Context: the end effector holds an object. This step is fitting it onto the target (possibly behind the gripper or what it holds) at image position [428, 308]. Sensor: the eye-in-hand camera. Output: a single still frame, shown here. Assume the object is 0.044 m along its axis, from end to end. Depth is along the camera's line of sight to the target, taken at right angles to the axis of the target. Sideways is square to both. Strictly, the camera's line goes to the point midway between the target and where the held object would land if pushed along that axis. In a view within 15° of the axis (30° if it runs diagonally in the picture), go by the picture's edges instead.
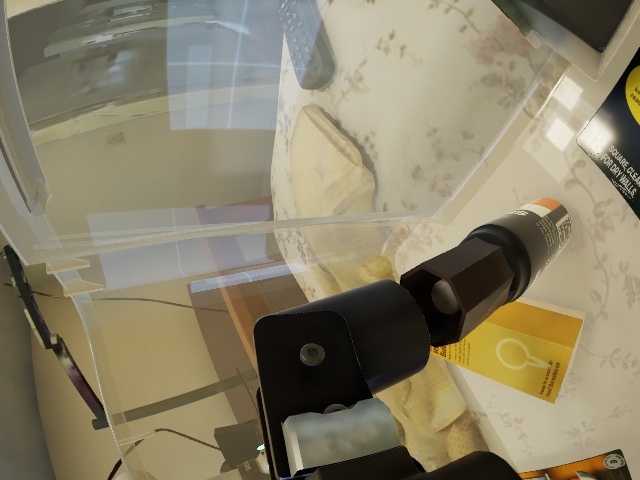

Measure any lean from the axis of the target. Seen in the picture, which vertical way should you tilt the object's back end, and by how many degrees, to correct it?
Down, 5.4°

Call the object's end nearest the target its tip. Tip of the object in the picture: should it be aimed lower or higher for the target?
higher

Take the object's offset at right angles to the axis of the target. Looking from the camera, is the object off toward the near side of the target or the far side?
Far side

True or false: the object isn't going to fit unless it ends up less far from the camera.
True

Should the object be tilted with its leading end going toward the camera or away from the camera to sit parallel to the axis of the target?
Away

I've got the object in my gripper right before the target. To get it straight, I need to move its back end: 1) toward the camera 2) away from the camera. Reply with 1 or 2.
1
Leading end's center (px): (396, 327)
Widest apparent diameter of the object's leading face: 100 px
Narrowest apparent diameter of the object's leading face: 52 px
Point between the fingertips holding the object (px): (288, 357)
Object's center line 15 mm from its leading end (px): (358, 343)
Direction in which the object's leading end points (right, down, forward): [0.91, -0.21, 0.37]
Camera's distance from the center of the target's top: 9.6 cm
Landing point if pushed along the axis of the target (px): (406, 321)
